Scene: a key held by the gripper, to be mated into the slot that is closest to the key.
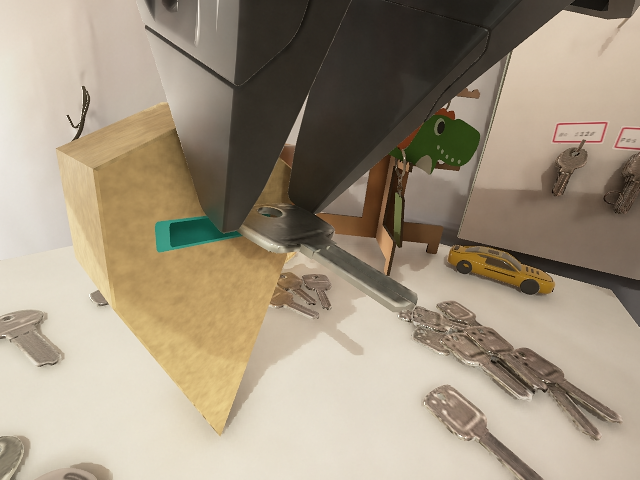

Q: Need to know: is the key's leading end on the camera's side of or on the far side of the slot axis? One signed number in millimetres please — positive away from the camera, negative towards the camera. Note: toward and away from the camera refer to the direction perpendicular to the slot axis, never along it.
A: 2
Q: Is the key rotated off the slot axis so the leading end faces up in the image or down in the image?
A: Up
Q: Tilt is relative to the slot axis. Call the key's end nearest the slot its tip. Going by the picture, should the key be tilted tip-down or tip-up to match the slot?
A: tip-down
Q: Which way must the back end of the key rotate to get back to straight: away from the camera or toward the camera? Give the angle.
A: Toward the camera, 4°
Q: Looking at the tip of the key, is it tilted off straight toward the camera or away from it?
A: Toward
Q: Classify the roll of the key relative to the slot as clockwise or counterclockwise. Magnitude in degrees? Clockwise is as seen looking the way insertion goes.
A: Counterclockwise, 1°
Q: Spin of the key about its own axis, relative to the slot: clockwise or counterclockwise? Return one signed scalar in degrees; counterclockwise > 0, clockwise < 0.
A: 1
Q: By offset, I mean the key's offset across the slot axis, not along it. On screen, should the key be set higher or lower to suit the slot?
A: lower
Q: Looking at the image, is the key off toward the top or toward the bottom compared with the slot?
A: It's off toward the top of the image.
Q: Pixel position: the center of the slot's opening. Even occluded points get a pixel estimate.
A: (222, 227)
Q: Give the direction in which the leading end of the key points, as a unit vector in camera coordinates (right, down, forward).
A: [-0.73, -0.45, 0.52]
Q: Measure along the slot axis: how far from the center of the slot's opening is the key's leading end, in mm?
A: 7 mm
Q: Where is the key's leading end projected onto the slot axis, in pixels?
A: (237, 234)
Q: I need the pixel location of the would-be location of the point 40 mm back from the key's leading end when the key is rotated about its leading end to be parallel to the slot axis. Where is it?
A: (391, 258)
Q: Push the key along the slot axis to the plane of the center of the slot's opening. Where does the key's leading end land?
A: (241, 201)
